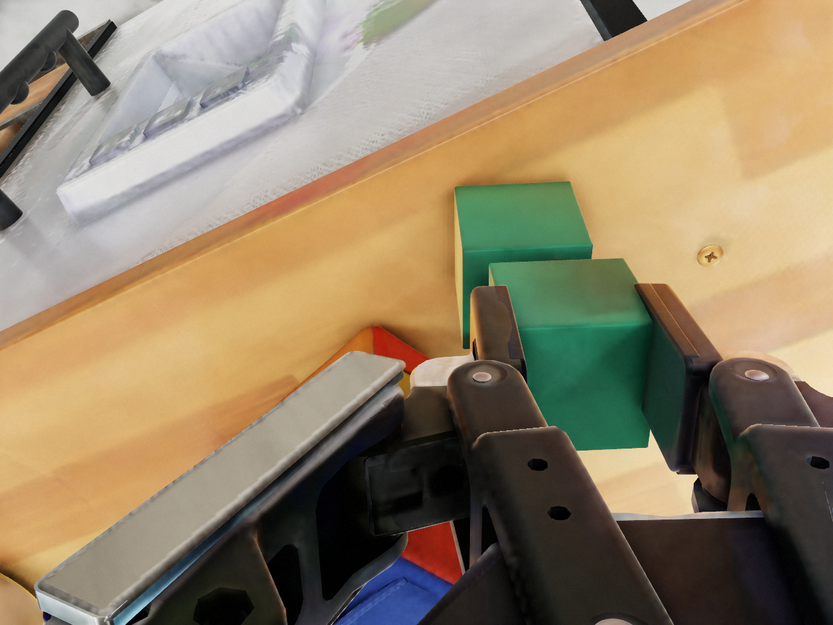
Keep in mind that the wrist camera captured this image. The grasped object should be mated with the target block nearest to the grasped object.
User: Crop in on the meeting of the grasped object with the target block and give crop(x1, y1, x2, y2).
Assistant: crop(380, 190, 680, 490)
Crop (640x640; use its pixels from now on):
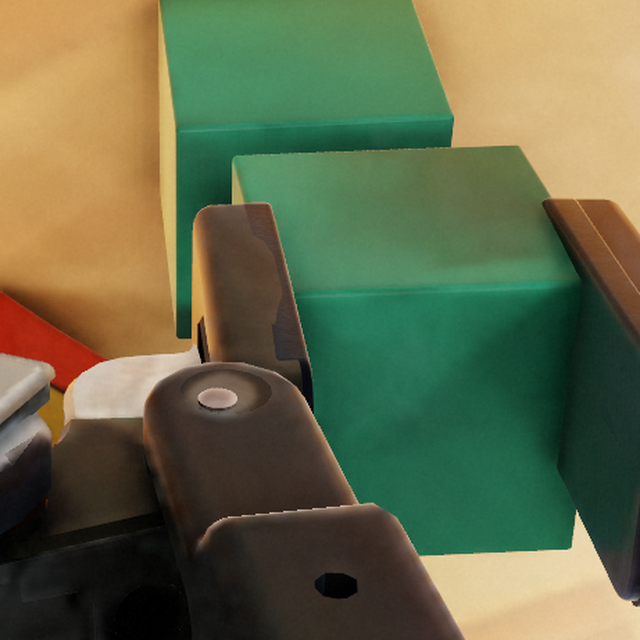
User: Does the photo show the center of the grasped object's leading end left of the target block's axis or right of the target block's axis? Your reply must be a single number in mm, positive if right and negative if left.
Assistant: +5
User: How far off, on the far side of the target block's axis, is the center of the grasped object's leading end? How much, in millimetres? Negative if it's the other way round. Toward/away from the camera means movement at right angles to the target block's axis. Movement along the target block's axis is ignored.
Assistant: 0
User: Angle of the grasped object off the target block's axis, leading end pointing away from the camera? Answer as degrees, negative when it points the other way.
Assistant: +9
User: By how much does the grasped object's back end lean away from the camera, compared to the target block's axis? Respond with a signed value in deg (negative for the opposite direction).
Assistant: -9
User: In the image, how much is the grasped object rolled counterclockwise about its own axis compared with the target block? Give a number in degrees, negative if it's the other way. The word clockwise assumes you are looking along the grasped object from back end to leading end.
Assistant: -1
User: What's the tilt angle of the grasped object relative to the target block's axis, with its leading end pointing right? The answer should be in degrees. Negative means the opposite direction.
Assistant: -3
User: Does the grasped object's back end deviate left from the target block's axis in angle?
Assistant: no
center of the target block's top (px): x=309, y=234
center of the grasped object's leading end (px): x=369, y=275
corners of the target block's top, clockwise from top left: x=174, y=128, x=457, y=115, x=432, y=331, x=175, y=343
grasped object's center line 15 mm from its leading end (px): x=397, y=349
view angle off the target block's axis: 38°
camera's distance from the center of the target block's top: 19.4 cm
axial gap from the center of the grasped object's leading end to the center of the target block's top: 9 mm
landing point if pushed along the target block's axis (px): x=355, y=222
